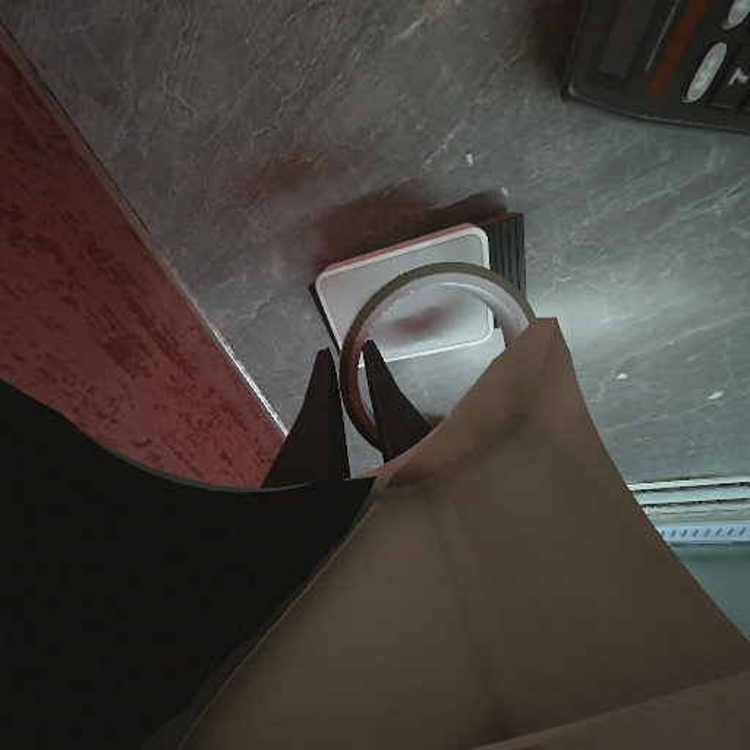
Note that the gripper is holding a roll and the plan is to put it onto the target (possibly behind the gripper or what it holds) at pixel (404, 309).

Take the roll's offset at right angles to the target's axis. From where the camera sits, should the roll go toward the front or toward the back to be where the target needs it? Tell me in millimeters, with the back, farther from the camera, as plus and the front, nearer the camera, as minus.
-12.6 mm
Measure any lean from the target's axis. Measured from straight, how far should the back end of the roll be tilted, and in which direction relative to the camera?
16.1°, away from the camera
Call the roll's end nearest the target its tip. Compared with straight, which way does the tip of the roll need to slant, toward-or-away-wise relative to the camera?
Toward the camera
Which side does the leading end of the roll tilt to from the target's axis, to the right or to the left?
Left
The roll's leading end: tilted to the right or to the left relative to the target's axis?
Left
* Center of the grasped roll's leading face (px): [432, 366]
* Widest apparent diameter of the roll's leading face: 189 px
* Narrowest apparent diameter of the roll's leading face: 172 px
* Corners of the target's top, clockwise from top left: [309, 275], [487, 220], [495, 341], [347, 370]
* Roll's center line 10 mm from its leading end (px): [439, 371]
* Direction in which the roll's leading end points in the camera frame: [-0.12, -0.28, 0.95]
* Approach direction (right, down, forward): [0.12, -0.55, 0.83]
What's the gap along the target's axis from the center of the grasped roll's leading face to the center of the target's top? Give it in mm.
Unclear at this size: roughly 33 to 51 mm. A closer look would settle it.
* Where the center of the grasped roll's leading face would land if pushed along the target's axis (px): [428, 327]
